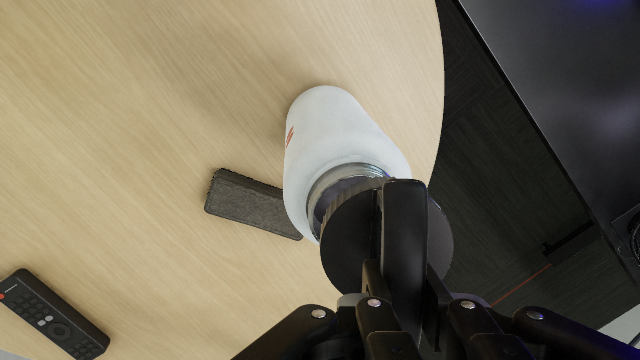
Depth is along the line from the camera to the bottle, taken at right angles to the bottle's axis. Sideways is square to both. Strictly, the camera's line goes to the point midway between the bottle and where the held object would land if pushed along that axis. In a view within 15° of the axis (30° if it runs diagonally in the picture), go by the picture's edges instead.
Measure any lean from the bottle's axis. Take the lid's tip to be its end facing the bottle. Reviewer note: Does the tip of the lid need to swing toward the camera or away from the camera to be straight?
The tip needs to swing 8.5° toward the camera.
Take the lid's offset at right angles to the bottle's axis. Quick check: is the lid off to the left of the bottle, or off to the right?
It's off to the right.
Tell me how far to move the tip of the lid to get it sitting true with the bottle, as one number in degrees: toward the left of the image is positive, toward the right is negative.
2.4°
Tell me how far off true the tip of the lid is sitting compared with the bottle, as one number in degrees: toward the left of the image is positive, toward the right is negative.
-2.4°
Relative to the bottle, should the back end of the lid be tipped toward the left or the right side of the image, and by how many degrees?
Toward the right side, 2.4 degrees
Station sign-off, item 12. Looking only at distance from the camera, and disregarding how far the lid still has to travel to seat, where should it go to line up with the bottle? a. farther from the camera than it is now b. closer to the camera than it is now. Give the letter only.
b
